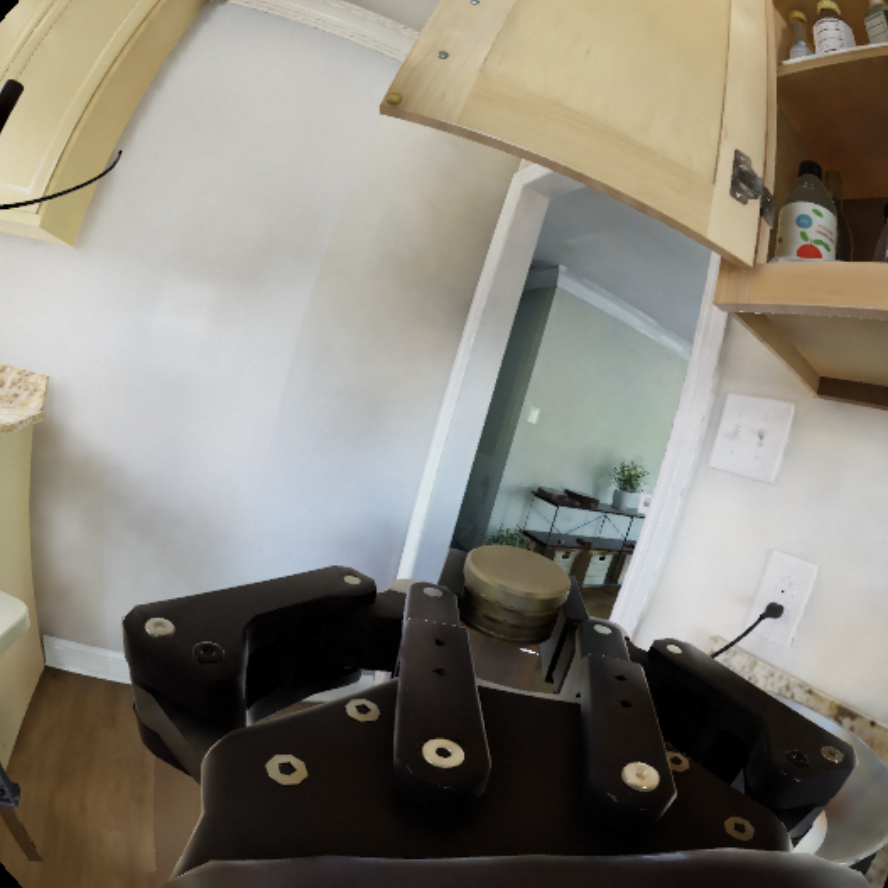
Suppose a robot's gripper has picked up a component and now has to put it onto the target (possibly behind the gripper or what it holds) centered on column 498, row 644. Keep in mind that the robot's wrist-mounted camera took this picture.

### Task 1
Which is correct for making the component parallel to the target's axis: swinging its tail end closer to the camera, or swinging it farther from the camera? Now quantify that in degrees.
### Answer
6 deg farther
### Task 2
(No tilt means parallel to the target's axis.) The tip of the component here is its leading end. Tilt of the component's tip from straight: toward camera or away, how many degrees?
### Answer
Away, 6°
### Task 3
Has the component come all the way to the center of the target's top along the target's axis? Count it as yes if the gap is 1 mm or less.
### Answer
no
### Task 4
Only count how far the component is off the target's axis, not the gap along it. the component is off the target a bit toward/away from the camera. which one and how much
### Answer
away, 3.7 mm
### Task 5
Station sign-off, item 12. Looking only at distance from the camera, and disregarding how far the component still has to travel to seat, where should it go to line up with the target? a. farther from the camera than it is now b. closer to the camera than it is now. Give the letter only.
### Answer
b
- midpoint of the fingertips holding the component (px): [504, 590]
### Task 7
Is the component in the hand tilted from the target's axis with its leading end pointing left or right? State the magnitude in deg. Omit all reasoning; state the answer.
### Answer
0 deg
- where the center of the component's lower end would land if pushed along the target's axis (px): [497, 638]
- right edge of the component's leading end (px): [554, 630]
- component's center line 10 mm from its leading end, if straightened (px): [514, 586]
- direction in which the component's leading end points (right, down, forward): [-0.25, 0.95, 0.16]
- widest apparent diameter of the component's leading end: 104 px
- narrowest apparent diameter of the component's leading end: 51 px
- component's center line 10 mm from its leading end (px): [513, 587]
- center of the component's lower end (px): [505, 615]
